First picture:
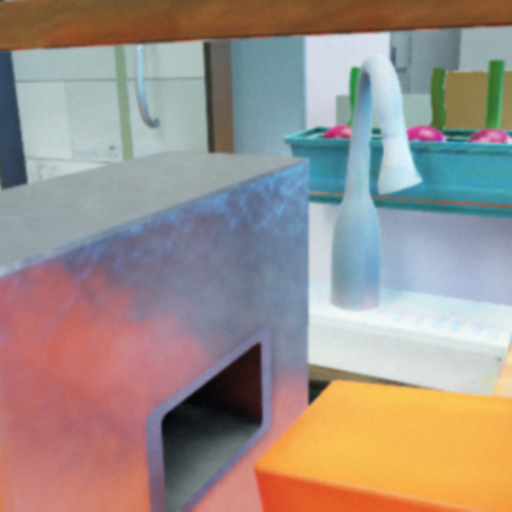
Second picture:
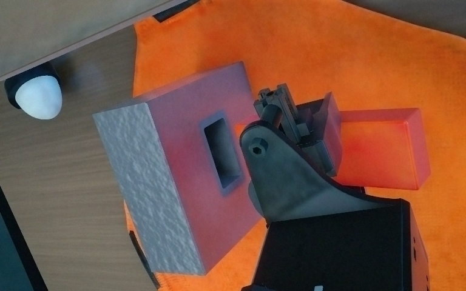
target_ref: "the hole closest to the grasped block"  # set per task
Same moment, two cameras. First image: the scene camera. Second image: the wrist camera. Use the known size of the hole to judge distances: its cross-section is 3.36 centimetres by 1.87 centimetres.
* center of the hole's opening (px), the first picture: (218, 422)
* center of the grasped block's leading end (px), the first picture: (301, 455)
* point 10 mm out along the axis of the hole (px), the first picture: (268, 436)
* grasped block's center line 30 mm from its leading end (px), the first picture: (488, 489)
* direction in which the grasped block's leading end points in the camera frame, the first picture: [-0.80, 0.02, 0.60]
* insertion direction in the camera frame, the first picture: [-0.85, -0.12, 0.52]
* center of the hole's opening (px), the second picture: (223, 152)
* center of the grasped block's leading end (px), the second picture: (249, 146)
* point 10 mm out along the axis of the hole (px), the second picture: (238, 151)
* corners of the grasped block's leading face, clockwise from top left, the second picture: (232, 125), (250, 114), (265, 166), (248, 178)
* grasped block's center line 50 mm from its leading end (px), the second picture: (336, 147)
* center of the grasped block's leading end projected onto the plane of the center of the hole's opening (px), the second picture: (225, 149)
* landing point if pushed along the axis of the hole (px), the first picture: (221, 431)

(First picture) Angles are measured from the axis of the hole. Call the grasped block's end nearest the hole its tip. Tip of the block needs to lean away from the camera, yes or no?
No

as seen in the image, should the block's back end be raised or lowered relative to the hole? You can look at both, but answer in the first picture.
it should be lowered.

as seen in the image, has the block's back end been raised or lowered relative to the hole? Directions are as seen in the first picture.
it's been raised.

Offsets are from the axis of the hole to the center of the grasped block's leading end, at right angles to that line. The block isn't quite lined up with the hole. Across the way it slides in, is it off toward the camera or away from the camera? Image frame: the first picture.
away

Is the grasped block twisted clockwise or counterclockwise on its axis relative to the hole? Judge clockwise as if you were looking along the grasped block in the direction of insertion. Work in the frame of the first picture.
counterclockwise

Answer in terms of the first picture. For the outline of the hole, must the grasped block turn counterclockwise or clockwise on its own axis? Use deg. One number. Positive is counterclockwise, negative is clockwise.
-3

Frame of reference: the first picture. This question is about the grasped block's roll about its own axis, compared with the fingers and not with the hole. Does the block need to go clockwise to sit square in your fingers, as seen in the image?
No

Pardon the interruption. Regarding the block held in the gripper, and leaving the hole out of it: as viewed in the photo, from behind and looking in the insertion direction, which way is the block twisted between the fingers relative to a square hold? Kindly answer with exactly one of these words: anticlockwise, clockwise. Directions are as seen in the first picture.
clockwise

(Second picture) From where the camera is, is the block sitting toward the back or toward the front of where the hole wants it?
back

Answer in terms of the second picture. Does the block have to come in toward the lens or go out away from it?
in
